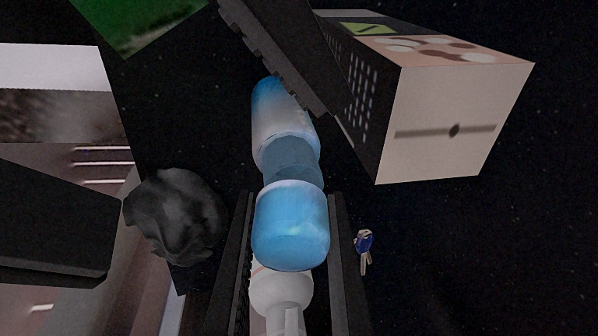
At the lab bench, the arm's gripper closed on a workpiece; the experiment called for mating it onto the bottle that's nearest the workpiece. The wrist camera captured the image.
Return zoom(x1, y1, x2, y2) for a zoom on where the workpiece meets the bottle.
zoom(220, 160, 380, 320)
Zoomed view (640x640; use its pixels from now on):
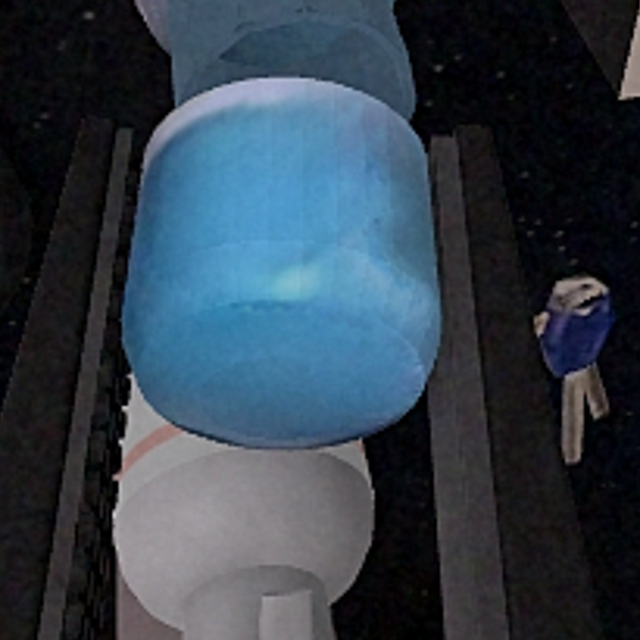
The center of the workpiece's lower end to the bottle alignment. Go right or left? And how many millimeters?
right, 3 mm
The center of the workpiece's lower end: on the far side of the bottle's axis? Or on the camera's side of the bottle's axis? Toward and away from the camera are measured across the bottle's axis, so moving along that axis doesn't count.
far side
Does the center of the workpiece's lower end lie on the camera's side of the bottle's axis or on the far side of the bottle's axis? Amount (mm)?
far side, 7 mm
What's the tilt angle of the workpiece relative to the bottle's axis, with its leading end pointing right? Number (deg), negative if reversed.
+9
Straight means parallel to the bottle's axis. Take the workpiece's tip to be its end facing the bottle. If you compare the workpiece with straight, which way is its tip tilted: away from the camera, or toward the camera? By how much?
Toward the camera, 5 degrees
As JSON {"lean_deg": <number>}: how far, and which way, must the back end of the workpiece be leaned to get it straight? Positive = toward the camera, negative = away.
{"lean_deg": 5}
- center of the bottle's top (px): (298, 110)
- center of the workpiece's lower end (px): (285, 178)
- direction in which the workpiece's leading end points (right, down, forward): [0.00, -0.67, 0.74]
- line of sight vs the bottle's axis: 41 deg
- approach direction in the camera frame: [-0.15, -0.58, 0.80]
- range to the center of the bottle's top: 14.5 cm
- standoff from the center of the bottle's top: 5 mm
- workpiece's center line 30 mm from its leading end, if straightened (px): (320, 362)
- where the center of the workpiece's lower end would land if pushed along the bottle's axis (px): (281, 153)
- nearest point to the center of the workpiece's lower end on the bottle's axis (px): (303, 135)
